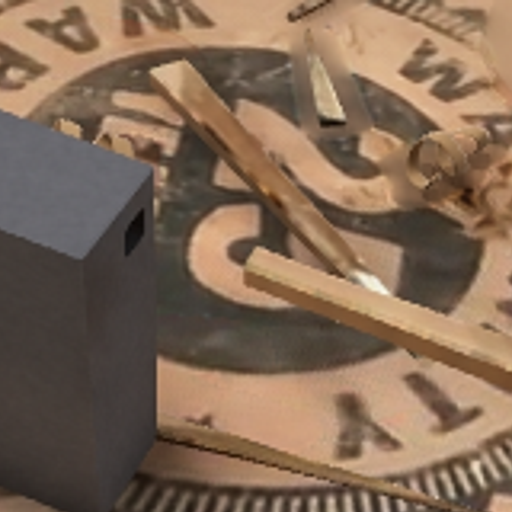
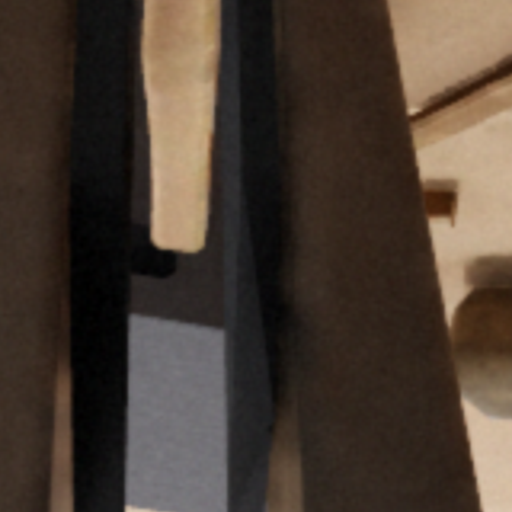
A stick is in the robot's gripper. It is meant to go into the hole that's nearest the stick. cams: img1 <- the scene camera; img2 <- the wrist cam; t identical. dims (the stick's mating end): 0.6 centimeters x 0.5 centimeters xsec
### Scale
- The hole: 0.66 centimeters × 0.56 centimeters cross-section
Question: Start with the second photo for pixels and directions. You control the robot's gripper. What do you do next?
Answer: Move the stick 3.3 mm to the left and 7.6 mm further from the camera. Then guide it straight in.
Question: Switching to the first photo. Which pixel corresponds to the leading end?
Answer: (251, 266)
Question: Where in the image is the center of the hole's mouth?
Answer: (135, 232)
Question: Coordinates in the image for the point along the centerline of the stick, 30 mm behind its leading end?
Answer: (446, 339)
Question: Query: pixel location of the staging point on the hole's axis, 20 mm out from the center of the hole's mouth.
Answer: (257, 278)
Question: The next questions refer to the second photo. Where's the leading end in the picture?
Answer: (180, 229)
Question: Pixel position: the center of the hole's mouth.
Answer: (146, 250)
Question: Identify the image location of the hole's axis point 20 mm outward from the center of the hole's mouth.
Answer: (143, 161)
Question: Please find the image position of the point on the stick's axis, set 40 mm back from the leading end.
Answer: (182, 22)
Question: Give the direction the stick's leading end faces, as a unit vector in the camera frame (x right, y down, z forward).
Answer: [-0.03, 0.46, 0.89]
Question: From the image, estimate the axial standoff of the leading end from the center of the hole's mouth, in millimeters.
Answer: 20.7 mm
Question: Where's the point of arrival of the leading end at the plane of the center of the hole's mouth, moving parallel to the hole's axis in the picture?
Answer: (181, 317)
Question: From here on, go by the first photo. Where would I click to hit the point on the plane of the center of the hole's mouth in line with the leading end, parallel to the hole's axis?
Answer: (118, 216)
